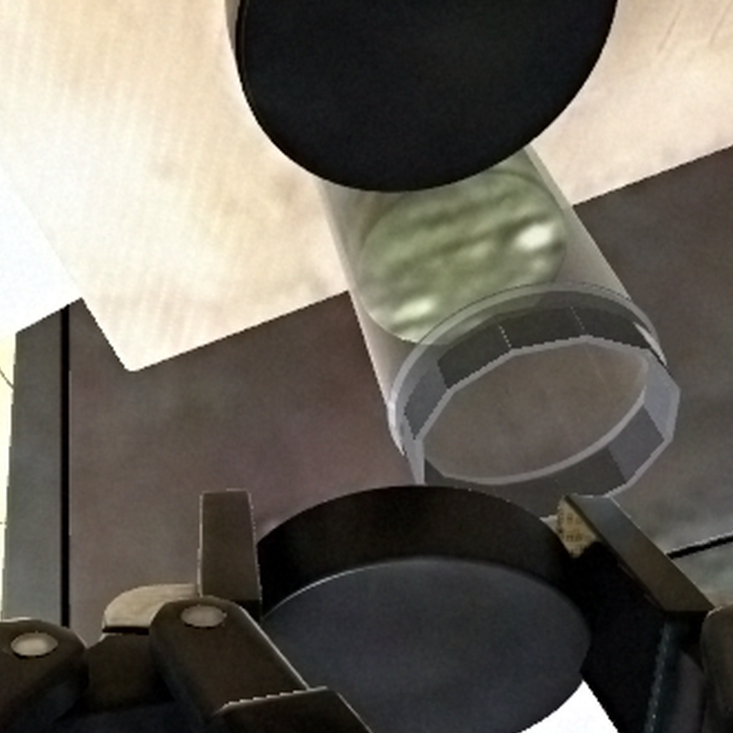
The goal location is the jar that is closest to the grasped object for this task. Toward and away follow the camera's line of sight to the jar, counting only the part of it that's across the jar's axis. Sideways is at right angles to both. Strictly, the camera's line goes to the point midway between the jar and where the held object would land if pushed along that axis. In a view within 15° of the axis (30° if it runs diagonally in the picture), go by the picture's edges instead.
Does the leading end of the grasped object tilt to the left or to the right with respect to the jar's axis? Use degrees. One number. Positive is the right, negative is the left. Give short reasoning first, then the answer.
Leading end at (398, 598)
10 mm back along its center line: (407, 654)
If it were straight, that would be at (414, 654)
The difference has a component of 6.3 px to the left
At about 7.01 px/mm, that's 6.3 / 7.01 = 0.9 mm
Its tail end leans asin(0.9 / 10) = 5° that way, so its leading end points to the right
=> 5

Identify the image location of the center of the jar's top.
(544, 439)

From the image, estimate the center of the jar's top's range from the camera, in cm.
19.2 cm

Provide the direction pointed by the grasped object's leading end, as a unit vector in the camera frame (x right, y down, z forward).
[0.04, -0.67, 0.74]

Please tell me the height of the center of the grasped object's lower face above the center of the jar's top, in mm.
27.0

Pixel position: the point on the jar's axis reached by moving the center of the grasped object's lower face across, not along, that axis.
(604, 565)

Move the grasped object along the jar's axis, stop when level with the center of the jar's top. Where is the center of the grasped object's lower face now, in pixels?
(361, 470)
